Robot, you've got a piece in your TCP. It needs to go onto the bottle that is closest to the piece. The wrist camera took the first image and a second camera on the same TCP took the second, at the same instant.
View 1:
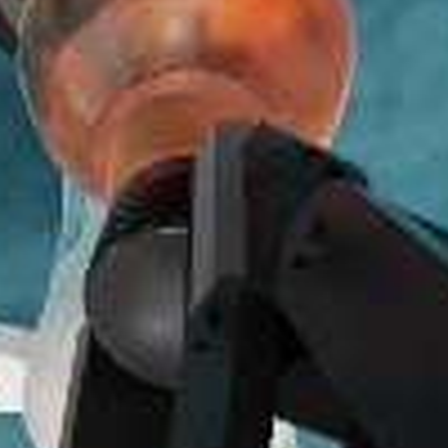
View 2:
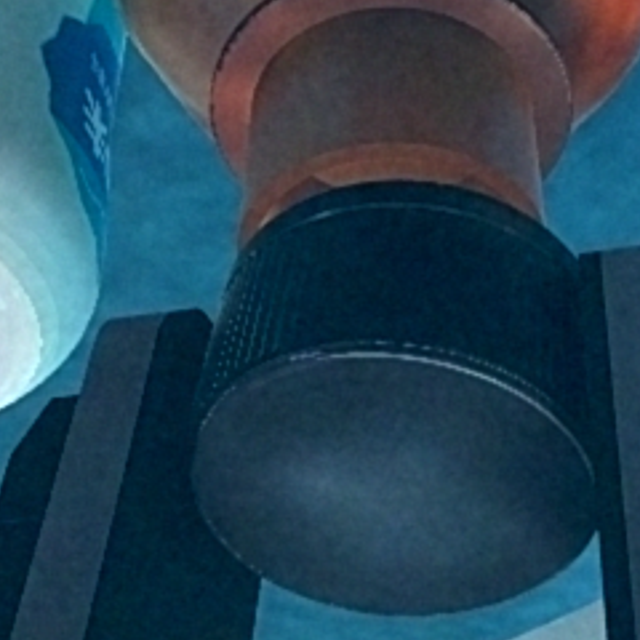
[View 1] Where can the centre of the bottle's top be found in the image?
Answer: (188, 217)

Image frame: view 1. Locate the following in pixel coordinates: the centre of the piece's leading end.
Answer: (206, 242)

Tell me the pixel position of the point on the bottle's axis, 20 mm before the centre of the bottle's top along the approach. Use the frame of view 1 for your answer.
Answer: (190, 302)

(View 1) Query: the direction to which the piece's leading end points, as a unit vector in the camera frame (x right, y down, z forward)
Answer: [0.11, -0.45, 0.89]

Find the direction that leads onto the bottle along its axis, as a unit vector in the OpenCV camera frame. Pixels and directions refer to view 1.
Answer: [-0.04, -0.47, 0.88]

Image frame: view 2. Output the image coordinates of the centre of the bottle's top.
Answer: (392, 258)

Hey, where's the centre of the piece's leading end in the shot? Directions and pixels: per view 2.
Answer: (410, 330)

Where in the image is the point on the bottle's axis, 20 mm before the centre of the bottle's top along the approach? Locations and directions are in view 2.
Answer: (392, 467)

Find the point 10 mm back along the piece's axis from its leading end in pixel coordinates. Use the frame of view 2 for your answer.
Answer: (400, 424)

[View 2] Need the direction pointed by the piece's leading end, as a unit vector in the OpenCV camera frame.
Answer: [0.07, -0.66, 0.75]

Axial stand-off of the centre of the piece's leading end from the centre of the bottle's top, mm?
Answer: 6 mm

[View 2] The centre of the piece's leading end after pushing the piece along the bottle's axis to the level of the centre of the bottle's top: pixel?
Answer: (409, 275)

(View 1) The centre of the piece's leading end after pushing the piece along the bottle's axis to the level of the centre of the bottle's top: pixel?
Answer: (205, 219)

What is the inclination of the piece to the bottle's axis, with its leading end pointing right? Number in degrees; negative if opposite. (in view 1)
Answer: 9

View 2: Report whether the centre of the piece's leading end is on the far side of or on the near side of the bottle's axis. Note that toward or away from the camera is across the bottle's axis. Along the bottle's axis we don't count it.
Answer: far side

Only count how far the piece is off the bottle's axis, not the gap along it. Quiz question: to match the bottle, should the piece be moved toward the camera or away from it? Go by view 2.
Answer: Toward it
